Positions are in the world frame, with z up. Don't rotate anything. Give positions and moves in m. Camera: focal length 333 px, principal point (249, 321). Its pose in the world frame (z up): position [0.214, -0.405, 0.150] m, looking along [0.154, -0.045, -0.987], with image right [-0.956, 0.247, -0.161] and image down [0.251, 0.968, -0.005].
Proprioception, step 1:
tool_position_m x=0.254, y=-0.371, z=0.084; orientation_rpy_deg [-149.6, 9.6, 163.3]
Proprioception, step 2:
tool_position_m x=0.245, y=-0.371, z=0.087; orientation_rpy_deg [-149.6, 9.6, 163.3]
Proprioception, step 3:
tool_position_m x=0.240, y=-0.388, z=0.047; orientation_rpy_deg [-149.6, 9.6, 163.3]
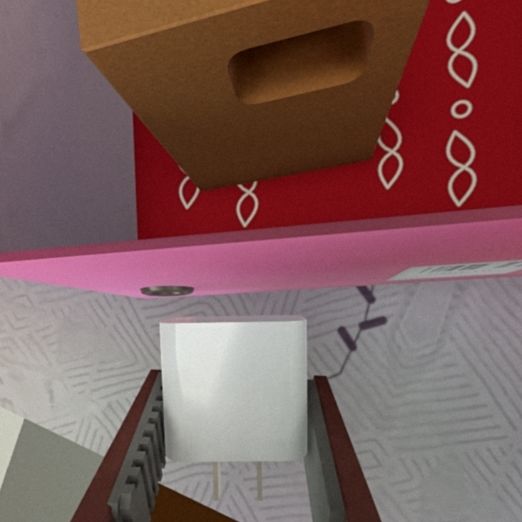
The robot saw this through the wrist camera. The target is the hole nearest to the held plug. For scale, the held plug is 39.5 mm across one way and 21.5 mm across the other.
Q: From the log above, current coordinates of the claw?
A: x=0.240, y=-0.388, z=0.047
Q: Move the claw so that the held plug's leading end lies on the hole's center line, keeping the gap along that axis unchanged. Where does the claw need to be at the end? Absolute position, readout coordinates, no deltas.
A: x=0.214, y=-0.384, z=0.041
